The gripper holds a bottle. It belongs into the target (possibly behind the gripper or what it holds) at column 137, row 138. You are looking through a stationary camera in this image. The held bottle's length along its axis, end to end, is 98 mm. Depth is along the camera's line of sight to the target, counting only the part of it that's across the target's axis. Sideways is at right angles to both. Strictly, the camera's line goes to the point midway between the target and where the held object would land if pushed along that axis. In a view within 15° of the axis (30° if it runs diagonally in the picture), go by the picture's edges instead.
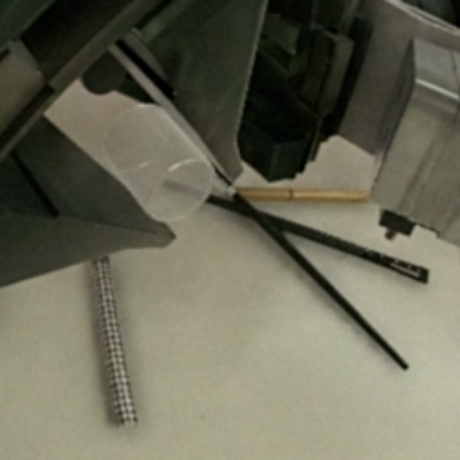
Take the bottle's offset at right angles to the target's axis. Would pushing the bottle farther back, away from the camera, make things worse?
No
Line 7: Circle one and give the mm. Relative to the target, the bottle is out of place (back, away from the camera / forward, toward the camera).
Forward, toward the camera, 7.0 mm
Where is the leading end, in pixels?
[105, 75]
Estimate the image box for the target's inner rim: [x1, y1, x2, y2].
[104, 105, 169, 168]
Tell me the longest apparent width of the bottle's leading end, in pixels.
51
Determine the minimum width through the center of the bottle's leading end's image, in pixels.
40
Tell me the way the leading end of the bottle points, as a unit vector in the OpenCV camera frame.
[0.57, 0.66, -0.49]
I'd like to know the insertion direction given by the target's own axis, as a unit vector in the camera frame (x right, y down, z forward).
[0.55, 0.66, -0.51]
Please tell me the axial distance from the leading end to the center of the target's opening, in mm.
25.5
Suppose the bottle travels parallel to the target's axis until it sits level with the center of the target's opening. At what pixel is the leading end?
[139, 112]
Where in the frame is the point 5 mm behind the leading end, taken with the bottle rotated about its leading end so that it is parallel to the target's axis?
[100, 69]
